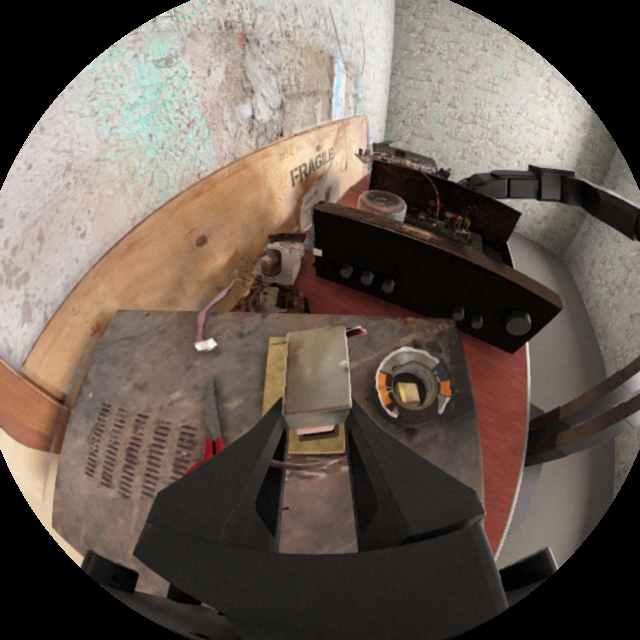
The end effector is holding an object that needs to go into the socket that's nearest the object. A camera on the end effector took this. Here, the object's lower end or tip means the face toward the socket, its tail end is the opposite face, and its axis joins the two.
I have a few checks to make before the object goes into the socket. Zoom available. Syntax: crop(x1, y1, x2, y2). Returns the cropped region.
crop(250, 350, 390, 490)
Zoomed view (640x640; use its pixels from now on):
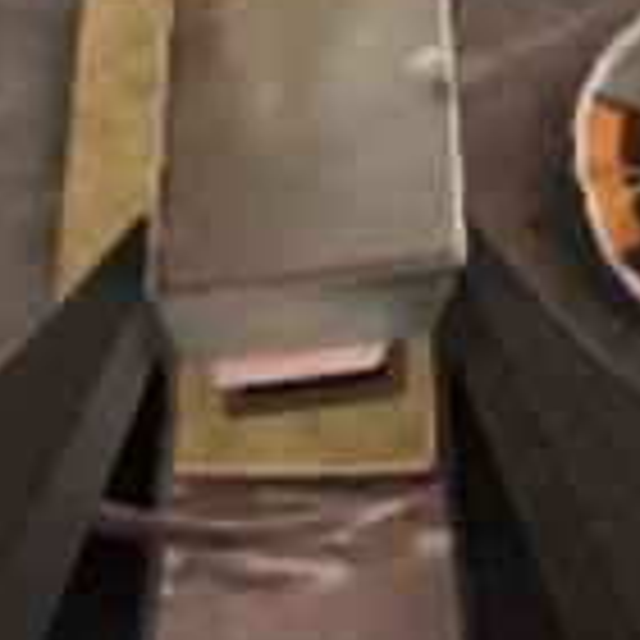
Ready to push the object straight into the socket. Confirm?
No. Move the object 0.0022 m right and 0.0033 m up in the image. Then push it straight in.
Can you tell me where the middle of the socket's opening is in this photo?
(314,270)
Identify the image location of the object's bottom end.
(297,248)
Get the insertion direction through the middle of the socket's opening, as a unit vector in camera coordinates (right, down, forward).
[-0.01, 0.59, 0.81]
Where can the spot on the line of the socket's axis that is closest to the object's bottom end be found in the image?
(314,224)
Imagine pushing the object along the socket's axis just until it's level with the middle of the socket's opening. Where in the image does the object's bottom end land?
(299,291)
